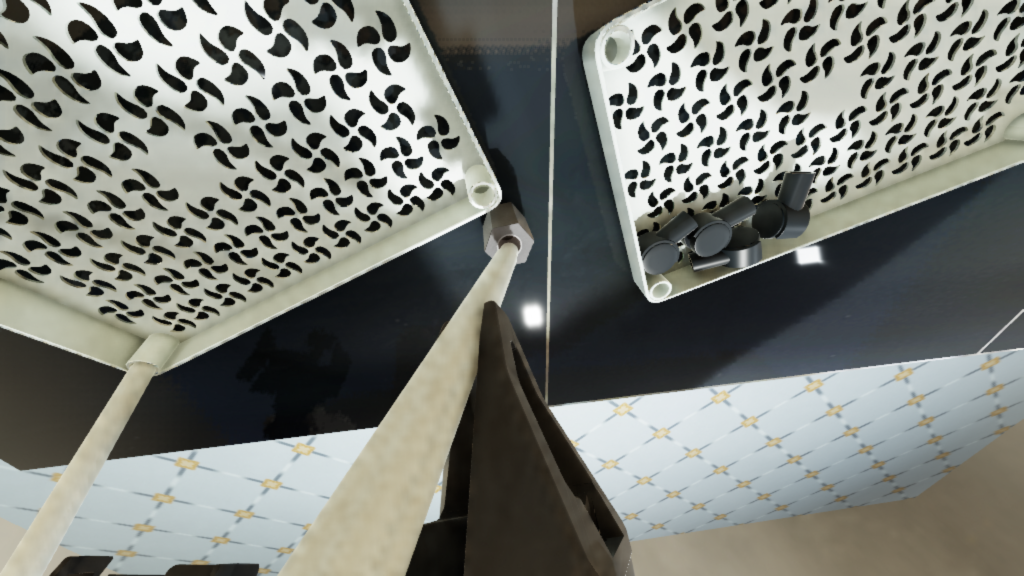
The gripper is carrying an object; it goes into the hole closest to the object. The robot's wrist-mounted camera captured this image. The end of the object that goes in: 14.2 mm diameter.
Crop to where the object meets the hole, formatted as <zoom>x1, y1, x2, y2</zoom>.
<zoom>470, 200, 570, 300</zoom>
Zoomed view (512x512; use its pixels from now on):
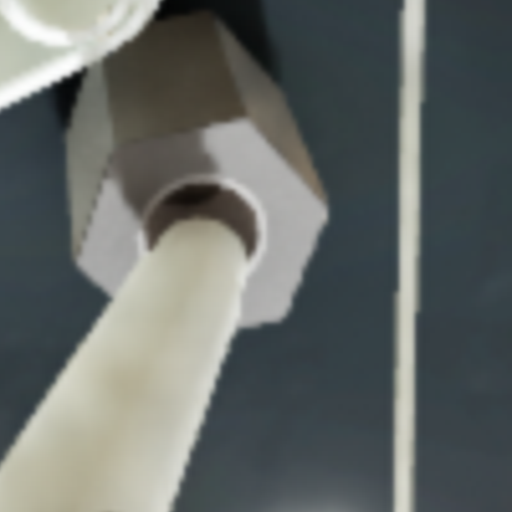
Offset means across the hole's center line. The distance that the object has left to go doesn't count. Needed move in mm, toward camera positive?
1.9 mm
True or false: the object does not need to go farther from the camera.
True
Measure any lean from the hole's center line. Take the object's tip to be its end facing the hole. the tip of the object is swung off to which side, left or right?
right
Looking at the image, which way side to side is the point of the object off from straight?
Right
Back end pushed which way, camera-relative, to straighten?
Away from the camera.
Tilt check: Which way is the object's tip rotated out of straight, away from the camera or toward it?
The tip is rotated 14.0° away from the camera.
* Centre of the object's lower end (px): (200, 263)
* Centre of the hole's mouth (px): (202, 236)
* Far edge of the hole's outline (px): (214, 286)
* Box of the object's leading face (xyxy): [153, 216, 248, 310]
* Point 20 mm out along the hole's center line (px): (218, 303)
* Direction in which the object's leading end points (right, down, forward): [0.11, -0.35, 0.93]
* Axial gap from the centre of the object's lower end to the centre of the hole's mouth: 4.1 mm
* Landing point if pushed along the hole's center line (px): (197, 250)
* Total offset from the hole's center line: 2.2 mm
